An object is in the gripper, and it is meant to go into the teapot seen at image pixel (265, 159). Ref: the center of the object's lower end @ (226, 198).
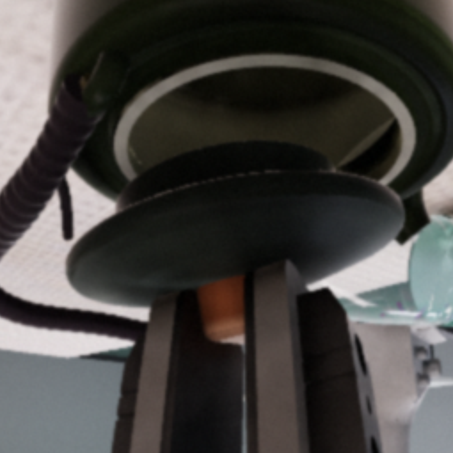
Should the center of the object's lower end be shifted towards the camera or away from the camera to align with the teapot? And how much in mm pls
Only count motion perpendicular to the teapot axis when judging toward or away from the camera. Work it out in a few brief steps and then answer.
Leading end at (226, 198), teapot at (265, 159)
Gap along the axis ≈ 8.4 mm
Pushed straight in, it lands at (226, 160)
Its miss has a component of 0.1 px away from the camera
Scale that way ≈ 2.63 px/mm
Offset = 0.1 / 2.63 = 0.0 mm
So: 0.0 mm
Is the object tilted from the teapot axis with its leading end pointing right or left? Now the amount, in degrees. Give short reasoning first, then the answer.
Leading end at (226, 198)
10 mm back along its center line: (235, 247)
If it were straight, that would be at (227, 247)
The difference has a component of 8.8 px right
At about 5.5 px/mm, that's 8.8 / 5.5 = 1.6 mm
Its rear end leans asin(1.6 / 10) = 9° that way, so its leading end points left
So: left, 9 deg
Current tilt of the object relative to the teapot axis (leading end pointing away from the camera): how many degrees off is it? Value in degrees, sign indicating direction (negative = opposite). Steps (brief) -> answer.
Leading end at (226, 198)
10 mm back along its center line: (235, 247)
If it were straight, that would be at (227, 247)
The difference has a component of 1.1 px away from the camera
At about 1.97 px/mm, that's 1.1 / 1.97 = 0.6 mm
Its rear end leans asin(0.6 / 10) = 3° that way, so its leading end points towards the camera
So: -3
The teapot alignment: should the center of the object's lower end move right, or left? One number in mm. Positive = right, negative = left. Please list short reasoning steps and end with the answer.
Leading end at (226, 198), teapot at (265, 159)
Gap along the axis ≈ 8.4 mm
Pushed straight in, it lands at (226, 160)
Its miss has a component of 39.0 px left
Scale that way ≈ 5.1 px/mm
Offset = 39.0 / 5.1 = 7.6 mm
So: 7.6
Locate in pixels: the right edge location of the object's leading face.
(333, 180)
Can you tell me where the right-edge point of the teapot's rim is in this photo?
(398, 160)
